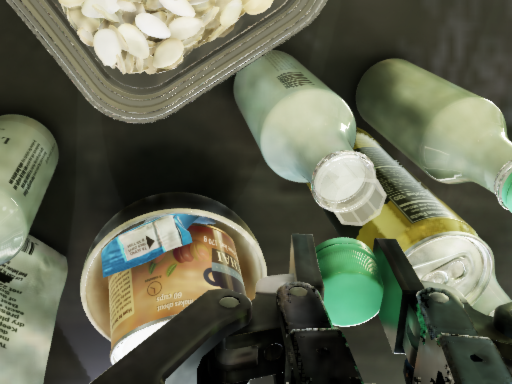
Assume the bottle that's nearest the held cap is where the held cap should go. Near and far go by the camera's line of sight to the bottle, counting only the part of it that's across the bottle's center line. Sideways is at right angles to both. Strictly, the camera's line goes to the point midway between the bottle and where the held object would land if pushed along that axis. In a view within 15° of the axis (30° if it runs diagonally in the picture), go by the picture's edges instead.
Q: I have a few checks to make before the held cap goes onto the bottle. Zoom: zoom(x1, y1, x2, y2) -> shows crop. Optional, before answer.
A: zoom(210, 160, 400, 350)
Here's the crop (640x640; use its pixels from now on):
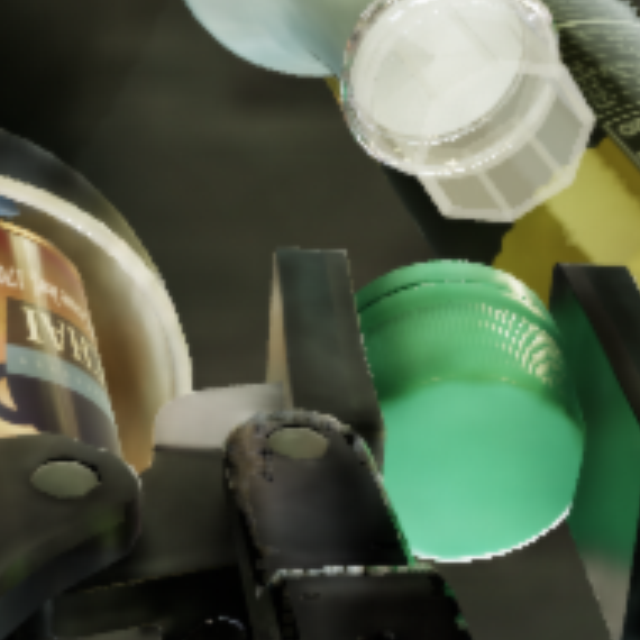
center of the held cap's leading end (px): [439, 354]
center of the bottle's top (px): [503, 142]
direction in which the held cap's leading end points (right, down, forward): [0.02, -0.50, 0.86]
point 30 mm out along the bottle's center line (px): [624, 297]
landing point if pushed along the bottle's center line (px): [403, 293]
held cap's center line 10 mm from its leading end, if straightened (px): [472, 413]
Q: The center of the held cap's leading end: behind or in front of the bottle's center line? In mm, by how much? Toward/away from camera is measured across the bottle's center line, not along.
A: behind, 10 mm
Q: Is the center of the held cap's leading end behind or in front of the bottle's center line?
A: behind
